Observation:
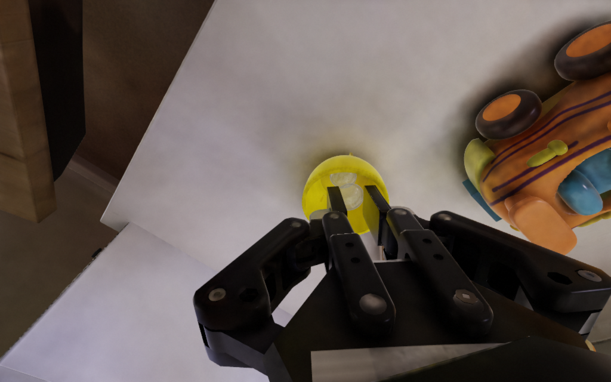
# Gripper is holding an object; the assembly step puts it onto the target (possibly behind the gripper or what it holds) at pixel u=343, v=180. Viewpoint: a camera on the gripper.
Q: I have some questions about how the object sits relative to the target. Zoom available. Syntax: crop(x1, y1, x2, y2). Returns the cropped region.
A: crop(290, 120, 390, 220)
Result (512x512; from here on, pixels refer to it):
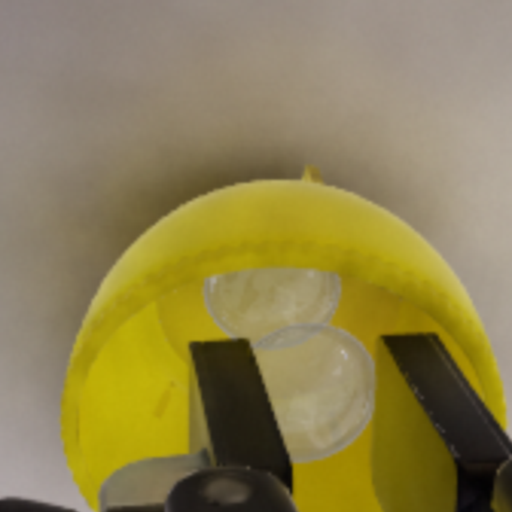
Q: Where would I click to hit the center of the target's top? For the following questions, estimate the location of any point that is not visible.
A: (271, 308)
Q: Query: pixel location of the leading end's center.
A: (299, 382)
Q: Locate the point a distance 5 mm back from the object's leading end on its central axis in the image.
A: (306, 405)
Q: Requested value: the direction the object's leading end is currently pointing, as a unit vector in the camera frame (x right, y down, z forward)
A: [-0.04, -0.56, 0.83]
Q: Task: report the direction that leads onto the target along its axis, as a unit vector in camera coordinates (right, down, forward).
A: [0.11, -0.59, 0.80]
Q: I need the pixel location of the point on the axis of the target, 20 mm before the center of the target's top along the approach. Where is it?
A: (271, 392)
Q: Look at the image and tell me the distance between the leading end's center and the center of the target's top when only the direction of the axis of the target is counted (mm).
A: 23.7 mm
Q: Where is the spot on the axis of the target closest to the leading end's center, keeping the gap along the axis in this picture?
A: (271, 409)
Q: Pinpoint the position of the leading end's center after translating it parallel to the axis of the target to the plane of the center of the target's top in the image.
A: (296, 282)
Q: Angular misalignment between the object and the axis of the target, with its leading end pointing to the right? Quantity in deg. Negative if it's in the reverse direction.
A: -9
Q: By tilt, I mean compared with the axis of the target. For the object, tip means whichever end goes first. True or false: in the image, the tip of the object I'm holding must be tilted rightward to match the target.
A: True
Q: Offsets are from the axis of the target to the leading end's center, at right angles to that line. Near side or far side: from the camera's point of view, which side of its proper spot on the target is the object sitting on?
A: Near side
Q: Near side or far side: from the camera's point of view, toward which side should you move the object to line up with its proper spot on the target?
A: Far side
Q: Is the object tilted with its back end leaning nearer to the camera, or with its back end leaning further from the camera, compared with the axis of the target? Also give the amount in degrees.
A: Nearer, 1°
